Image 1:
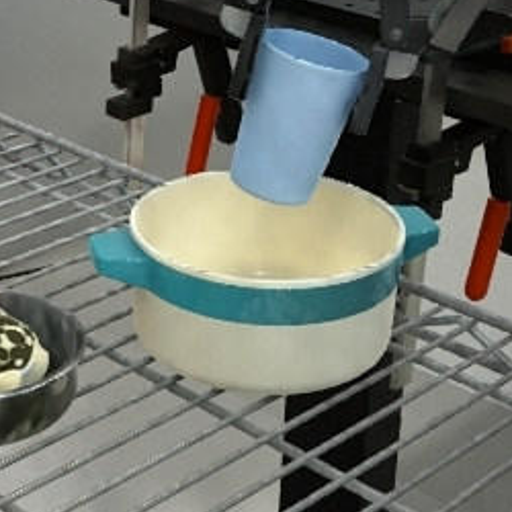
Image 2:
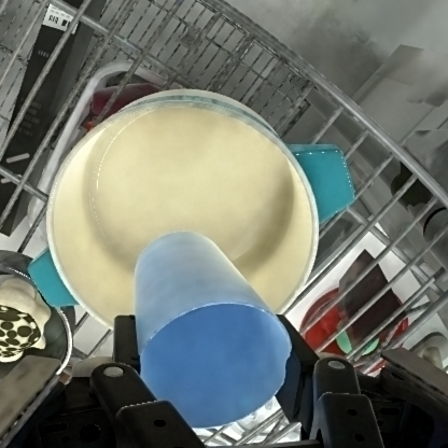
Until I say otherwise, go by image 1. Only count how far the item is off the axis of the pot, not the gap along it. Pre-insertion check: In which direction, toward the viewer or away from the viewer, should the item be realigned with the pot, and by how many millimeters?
Away from the viewer, 5 mm
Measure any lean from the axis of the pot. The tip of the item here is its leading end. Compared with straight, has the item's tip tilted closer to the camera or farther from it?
Closer to the camera.
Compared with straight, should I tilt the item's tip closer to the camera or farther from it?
Farther from the camera.
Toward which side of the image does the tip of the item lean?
Left
